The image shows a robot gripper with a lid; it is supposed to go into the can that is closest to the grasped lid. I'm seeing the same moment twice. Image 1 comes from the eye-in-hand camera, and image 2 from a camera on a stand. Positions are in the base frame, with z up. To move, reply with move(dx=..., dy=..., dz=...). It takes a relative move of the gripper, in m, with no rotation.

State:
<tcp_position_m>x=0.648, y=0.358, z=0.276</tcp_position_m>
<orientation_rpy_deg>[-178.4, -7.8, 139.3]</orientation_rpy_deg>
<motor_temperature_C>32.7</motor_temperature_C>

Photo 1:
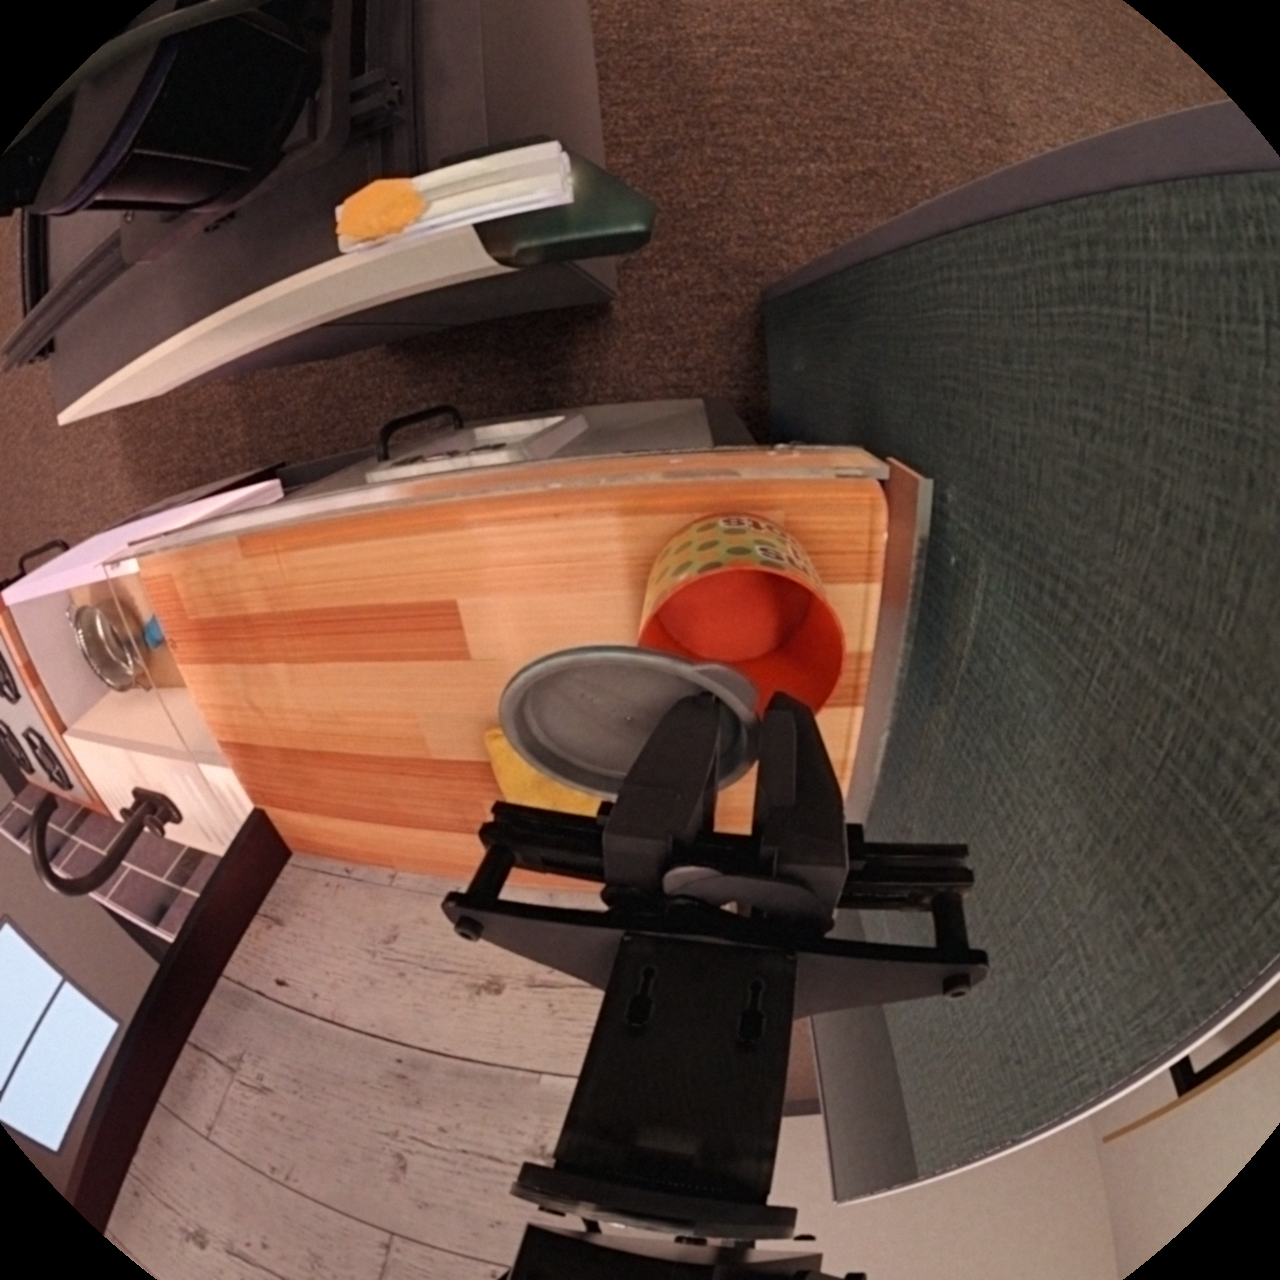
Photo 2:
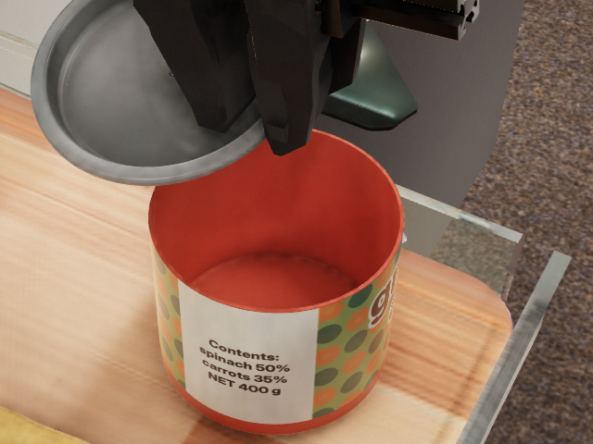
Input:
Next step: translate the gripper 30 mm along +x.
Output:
move(dx=0.030, dy=0.000, dz=0.000)
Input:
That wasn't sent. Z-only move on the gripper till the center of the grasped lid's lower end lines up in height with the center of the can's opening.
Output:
move(dx=0.000, dy=0.000, dz=-0.029)
